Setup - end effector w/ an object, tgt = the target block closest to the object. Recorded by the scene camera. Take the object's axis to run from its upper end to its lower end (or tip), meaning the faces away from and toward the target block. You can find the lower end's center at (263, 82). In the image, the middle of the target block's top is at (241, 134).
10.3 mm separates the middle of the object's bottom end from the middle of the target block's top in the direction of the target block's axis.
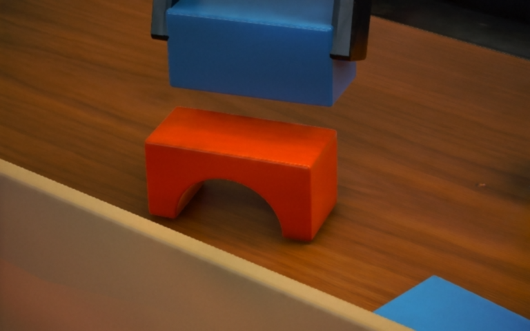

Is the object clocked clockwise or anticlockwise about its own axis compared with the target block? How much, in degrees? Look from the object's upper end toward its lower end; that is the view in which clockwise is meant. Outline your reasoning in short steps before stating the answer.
Across its lower end, its midline runs from (183, 72) to (344, 92)
Matched to the target block, that would run from (183, 73) to (345, 92)
So it's rolled about 1° clockwise
=> 1 degree clockwise
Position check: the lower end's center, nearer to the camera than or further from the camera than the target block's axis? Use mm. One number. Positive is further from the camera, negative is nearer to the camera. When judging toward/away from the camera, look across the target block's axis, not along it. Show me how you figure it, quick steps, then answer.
Lower end at (263, 82), target block at (241, 134)
Gap along the axis ≈ 10.3 mm
Pushed straight on, it lands at (263, 109)
Its miss has a component of 25.1 px further from the camera
Scale that way ≈ 1.3 px/mm
Offset = 25.1 / 1.3 = 19.3 mm
=> 19.3
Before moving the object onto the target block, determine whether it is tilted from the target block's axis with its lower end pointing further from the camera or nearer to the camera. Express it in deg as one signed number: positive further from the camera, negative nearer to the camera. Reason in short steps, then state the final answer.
If it were straight, the object would be seen about 64° from end-on
It's seen about 66° from end-on
Its upper end leans 66 - 64 = 2° further from the camera, so its lower end points nearer to the camera
=> -2
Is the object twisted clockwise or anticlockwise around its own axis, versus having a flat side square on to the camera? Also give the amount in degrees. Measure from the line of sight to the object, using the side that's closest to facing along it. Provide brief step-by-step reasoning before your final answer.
Across its lower end, its midline runs from (183, 72) to (344, 92)
Square to the camera, that would run from (177, 85) to (348, 79)
So it's rolled about 21° clockwise
=> 21 degrees clockwise
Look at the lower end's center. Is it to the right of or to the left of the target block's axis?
Right
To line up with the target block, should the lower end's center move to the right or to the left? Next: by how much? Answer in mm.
7.8 mm left
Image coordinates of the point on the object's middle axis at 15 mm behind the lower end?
(261, 42)
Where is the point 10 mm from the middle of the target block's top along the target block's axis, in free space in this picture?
(240, 108)
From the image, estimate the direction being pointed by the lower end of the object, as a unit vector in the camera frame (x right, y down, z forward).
[0.03, 0.90, 0.44]
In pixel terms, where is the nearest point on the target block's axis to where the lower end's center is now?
(240, 107)
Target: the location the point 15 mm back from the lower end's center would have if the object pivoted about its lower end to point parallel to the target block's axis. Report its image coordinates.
(262, 43)
